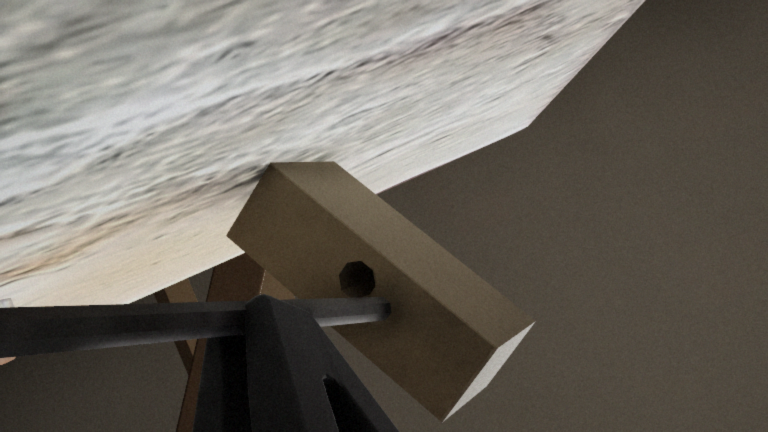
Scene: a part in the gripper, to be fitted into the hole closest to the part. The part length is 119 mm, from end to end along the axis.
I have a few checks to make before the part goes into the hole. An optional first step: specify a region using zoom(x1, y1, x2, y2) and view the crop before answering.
zoom(310, 250, 480, 420)
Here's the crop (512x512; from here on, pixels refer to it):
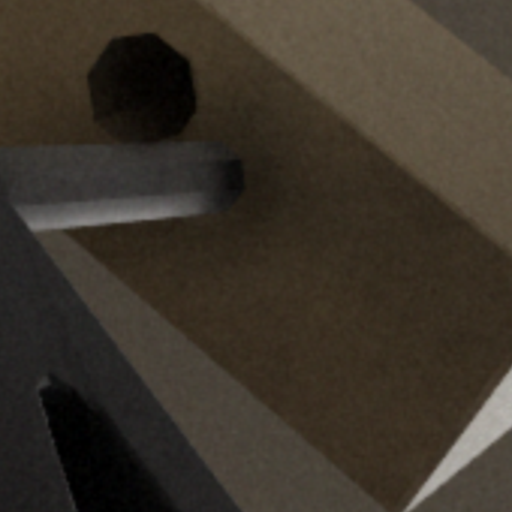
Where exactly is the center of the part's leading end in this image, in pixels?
(213, 177)
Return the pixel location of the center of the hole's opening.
(141, 92)
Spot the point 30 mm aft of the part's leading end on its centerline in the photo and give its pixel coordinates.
(36, 188)
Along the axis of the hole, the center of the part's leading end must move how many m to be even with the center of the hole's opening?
0.002 m
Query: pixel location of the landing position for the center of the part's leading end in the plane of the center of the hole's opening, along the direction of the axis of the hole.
(224, 172)
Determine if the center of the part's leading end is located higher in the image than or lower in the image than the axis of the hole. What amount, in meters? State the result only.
Lower, 0.007 m
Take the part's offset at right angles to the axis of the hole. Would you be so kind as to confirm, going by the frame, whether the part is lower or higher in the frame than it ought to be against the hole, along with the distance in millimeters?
Lower, 7 mm
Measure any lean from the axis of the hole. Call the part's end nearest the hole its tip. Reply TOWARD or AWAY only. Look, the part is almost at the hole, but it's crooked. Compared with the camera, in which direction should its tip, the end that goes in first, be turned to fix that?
TOWARD
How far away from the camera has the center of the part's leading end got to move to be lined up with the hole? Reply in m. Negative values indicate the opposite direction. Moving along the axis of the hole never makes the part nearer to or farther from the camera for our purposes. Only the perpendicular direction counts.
0.004
